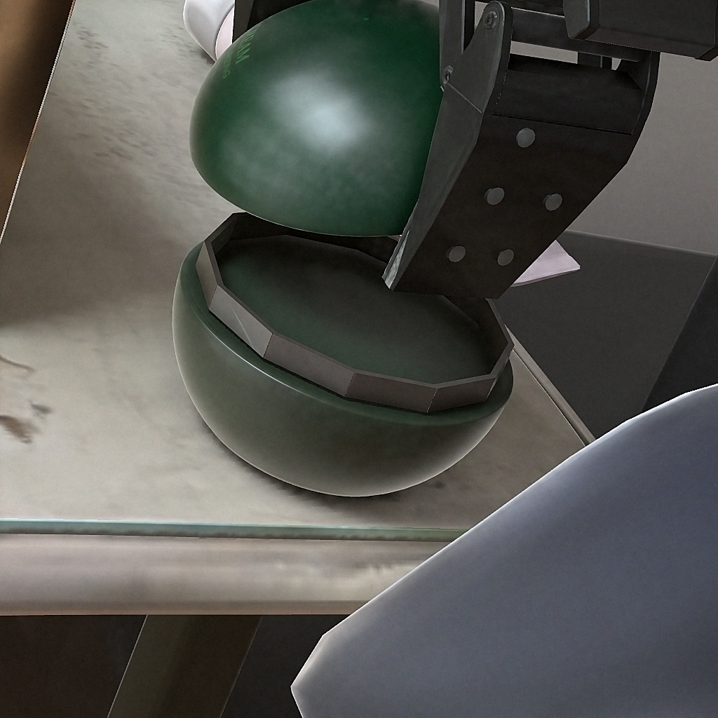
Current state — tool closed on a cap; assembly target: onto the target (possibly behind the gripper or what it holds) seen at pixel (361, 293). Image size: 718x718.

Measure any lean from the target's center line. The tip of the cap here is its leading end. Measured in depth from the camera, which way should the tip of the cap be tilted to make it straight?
Toward the camera
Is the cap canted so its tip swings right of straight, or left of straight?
Right
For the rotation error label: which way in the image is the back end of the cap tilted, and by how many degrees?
Left, 17.7°
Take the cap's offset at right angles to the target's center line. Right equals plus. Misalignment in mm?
-11.1 mm
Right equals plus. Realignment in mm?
11.1 mm
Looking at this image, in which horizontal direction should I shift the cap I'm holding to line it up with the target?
To the right.
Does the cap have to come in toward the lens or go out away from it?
in
